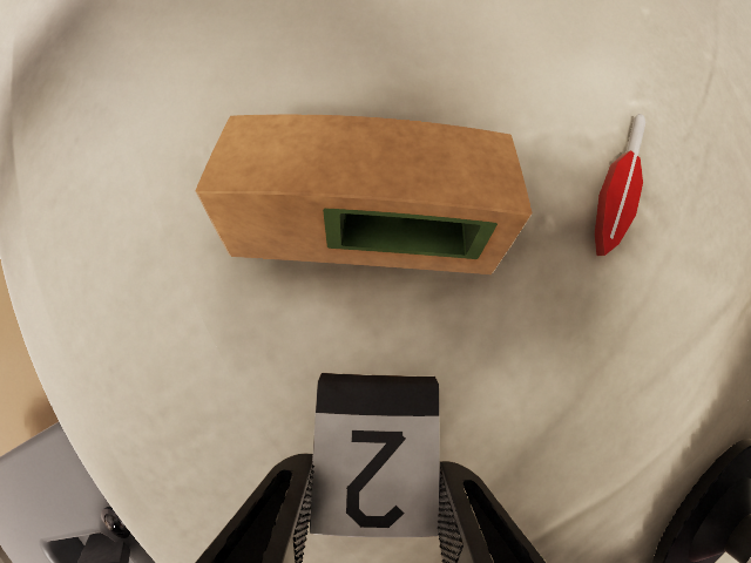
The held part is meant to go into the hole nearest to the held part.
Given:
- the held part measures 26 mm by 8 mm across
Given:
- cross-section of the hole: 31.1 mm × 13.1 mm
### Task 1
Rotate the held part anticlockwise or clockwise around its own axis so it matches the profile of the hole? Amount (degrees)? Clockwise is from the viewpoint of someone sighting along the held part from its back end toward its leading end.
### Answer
1.4° clockwise

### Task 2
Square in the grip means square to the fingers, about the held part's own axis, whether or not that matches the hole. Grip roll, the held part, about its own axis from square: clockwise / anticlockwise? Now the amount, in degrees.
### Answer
1.1° anticlockwise

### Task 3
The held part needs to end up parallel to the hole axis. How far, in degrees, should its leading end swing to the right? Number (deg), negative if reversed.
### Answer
1.5

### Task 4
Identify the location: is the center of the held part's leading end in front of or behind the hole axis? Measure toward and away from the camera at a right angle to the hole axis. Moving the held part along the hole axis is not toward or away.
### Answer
Behind
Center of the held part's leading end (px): (378, 377)
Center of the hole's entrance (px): (408, 235)
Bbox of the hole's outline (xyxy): [339, 213, 481, 255]
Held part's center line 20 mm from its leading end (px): (375, 467)
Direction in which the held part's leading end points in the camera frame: [0.03, -0.89, 0.46]
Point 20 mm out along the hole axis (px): (407, 316)
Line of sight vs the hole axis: 55.6°

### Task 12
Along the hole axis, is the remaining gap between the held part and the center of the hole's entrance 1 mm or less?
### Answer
No
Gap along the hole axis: 30 mm
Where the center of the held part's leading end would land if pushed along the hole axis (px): (383, 259)
